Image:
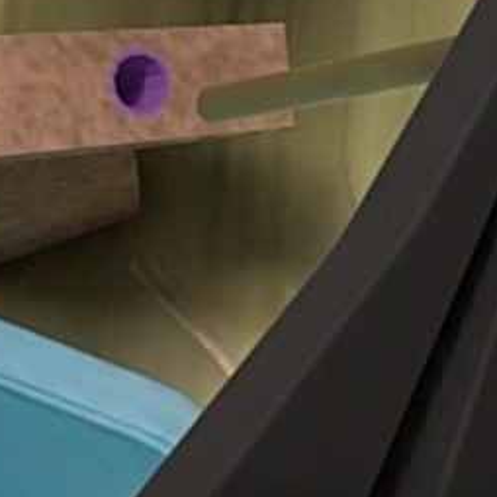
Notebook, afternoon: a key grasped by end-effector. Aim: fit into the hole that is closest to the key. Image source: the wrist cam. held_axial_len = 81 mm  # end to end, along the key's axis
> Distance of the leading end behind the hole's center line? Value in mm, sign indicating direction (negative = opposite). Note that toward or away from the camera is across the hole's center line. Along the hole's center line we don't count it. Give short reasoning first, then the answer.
Leading end at (210, 105), hole at (140, 82)
Gap along the axis ≈ 13.9 mm
Pushed straight in, it lands at (148, 115)
Its miss has a component of 2.6 px away from the viewer
Scale that way ≈ 7.1 px/mm
Offset = 2.6 / 7.1 = 0.4 mm
Answer: 0.4
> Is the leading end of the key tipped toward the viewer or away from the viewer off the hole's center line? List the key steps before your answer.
Leading end at (210, 105)
30 mm back along its center line: (403, 68)
If it were straight, that would be at (372, 79)
The difference has a component of 34.5 px away from the viewer
At about 7.36 px/mm, that's 34.5 / 7.36 = 4.7 mm
Its rear end leans asin(4.7 / 30) = 9° that way, so its leading end points toward the viewer
Answer: Toward
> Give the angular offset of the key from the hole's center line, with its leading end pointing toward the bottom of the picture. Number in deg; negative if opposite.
1
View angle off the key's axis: 43°
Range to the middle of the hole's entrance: 19.5 cm
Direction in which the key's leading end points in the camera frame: [-0.78, 0.18, 0.60]
